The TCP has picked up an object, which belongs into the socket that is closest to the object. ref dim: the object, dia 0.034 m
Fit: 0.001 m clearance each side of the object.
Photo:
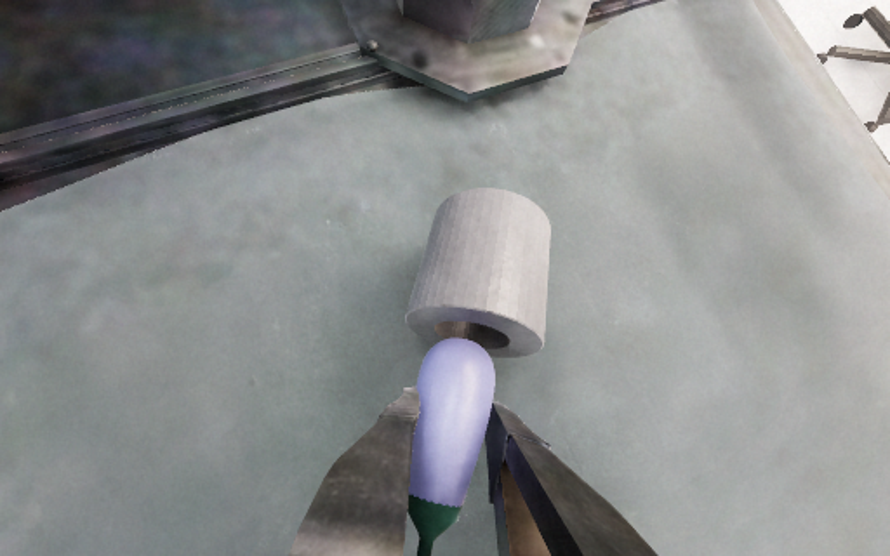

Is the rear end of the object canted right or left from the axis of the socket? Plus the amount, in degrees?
0 deg

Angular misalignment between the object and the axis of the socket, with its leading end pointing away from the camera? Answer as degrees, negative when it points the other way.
1

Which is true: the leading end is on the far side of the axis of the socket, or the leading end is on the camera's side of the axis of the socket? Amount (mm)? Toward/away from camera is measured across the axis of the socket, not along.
Hard to tell from this view: somewhere between 6.0 mm to the camera's side and 5.0 mm to the far side. I'd look again from closer, or from another side.

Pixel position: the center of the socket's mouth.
(471, 336)

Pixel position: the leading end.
(463, 340)

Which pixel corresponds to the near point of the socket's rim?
(474, 322)

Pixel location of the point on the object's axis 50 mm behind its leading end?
(441, 460)

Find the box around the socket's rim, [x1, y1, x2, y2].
[434, 320, 510, 348]

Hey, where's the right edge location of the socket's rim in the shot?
(509, 343)

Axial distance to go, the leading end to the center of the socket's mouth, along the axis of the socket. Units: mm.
2.3 mm

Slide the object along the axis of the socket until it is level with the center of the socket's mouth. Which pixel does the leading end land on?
(464, 336)
